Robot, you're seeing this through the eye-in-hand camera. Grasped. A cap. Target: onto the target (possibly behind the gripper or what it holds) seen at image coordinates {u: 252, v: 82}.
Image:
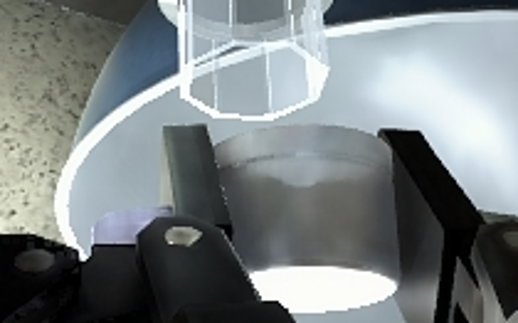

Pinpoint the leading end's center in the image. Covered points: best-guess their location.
(294, 161)
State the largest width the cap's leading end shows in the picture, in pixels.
193
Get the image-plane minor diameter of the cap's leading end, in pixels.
69
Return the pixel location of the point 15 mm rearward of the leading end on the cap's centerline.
(300, 250)
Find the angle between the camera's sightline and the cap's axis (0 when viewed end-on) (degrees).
69
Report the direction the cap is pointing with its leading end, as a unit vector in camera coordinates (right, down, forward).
[0.00, -0.87, 0.49]
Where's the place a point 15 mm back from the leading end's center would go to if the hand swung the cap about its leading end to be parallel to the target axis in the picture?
(302, 246)
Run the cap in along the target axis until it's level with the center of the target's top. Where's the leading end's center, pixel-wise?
(287, 86)
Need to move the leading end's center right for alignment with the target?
No
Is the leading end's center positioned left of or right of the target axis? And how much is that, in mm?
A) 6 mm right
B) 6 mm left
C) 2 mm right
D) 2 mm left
A
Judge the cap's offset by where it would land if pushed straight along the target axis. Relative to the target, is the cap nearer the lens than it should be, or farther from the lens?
Farther
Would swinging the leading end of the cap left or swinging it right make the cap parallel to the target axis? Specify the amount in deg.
1° left
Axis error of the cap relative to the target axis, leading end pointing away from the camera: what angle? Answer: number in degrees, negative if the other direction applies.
-6
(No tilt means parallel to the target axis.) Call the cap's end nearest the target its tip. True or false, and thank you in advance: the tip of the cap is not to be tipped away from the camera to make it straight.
False
